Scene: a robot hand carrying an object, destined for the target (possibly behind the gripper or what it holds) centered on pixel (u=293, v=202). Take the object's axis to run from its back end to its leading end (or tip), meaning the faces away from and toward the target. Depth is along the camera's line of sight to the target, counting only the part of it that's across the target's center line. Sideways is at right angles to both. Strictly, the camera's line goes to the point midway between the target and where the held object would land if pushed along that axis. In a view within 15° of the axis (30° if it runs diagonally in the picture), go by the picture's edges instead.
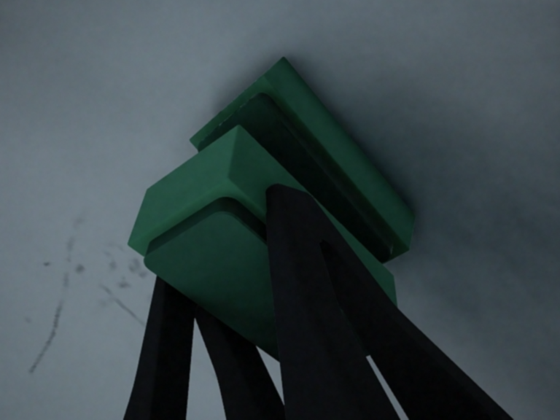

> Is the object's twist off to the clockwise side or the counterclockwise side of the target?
clockwise
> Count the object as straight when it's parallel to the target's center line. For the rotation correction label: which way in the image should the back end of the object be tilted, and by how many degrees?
Left, 17.2°
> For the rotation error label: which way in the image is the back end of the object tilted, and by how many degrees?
Right, 17.2°
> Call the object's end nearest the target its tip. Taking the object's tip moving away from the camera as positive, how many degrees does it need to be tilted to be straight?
5.5°
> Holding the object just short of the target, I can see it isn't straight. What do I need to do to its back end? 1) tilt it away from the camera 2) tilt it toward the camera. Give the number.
2
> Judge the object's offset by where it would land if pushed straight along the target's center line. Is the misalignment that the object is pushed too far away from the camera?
Yes
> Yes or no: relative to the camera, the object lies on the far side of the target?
Yes
